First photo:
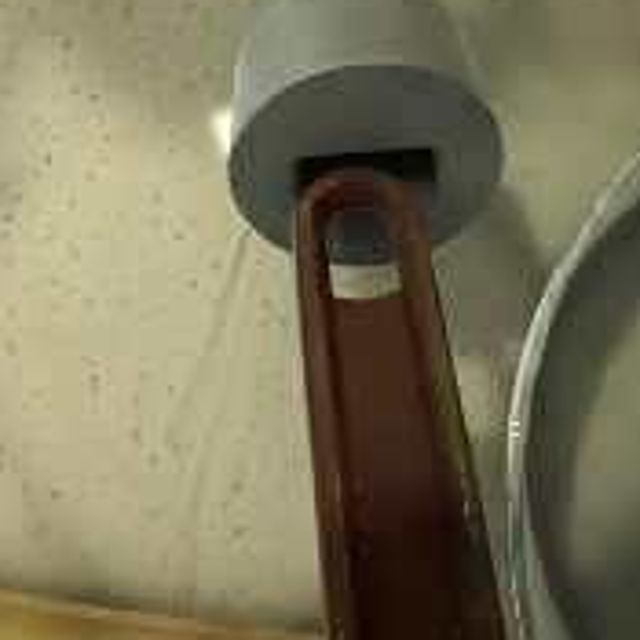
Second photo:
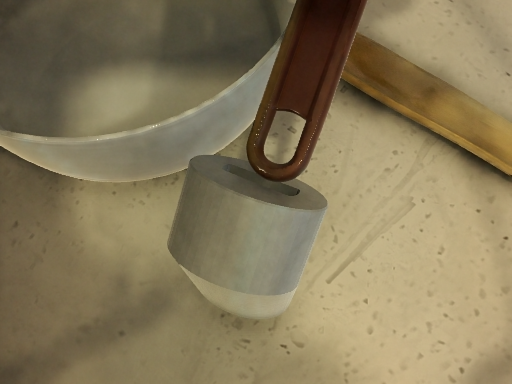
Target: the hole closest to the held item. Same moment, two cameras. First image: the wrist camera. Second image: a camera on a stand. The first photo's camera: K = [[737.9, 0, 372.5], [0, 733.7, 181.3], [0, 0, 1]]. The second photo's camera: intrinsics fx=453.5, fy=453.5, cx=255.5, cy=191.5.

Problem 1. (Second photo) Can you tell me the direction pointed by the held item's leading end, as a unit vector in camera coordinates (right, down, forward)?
[-0.34, 0.94, 0.02]
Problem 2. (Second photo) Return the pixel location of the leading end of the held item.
(267, 180)
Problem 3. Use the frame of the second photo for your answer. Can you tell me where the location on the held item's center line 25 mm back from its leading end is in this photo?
(295, 104)
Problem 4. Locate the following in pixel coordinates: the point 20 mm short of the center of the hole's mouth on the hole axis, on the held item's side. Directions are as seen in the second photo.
(279, 119)
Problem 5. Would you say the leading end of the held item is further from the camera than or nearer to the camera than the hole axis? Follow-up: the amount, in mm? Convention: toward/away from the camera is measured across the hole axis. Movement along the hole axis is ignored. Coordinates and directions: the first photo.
Nearer, 2.7 mm
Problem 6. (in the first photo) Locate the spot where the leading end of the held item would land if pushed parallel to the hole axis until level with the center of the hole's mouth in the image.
(349, 167)
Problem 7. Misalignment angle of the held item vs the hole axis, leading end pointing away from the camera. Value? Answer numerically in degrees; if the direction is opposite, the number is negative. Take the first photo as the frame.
-14
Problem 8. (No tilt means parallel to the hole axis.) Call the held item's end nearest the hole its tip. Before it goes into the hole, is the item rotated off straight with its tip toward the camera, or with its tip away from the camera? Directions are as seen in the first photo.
It's rotated with its tip toward the camera.
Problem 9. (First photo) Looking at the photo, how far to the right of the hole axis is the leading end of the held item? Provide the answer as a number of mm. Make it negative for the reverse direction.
-2.9
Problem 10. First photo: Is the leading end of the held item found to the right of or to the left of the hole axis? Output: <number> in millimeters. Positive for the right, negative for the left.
-2.9
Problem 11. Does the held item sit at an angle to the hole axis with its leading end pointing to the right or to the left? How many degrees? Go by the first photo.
Left, 1 deg
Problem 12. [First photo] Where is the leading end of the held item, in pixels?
(349, 173)
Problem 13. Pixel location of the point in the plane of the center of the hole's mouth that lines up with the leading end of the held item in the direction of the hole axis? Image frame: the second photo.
(266, 184)
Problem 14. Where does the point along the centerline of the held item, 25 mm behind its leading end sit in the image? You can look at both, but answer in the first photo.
(368, 313)
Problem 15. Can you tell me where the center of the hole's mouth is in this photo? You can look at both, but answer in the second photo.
(260, 179)
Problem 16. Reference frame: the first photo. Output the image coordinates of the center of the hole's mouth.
(367, 177)
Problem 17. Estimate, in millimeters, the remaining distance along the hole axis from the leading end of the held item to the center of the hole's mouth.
1.4 mm
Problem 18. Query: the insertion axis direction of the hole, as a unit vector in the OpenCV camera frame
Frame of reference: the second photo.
[-0.30, 0.92, 0.26]
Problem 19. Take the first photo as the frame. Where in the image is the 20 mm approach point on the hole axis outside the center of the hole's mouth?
(379, 267)
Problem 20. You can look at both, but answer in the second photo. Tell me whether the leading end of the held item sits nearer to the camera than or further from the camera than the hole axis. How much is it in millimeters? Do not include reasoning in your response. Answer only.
Nearer, 3.2 mm
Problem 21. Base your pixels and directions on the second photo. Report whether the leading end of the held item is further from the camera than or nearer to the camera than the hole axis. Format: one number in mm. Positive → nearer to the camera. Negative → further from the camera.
3.2
